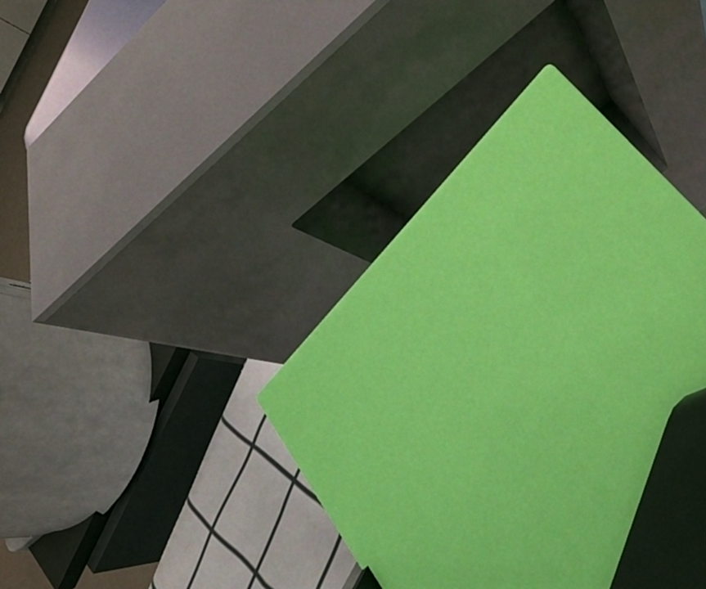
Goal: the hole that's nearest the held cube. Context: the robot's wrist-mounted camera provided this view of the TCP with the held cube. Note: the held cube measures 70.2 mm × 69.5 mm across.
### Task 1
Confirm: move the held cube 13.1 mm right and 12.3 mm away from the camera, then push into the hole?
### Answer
No. Swing the held cube's tail end 9.9 degrees left and 12.1 degrees towards the camera, pivoting on its leading end. Turn it 7.4 degrees clockwise, as seen from its tail end. Then make that move, and slide it straight in.

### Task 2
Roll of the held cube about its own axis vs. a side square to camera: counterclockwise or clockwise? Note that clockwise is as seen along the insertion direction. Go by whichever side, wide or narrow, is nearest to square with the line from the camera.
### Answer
counterclockwise
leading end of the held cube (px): (486, 261)
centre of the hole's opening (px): (513, 191)
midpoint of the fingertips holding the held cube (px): (583, 389)
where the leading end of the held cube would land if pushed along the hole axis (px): (449, 191)
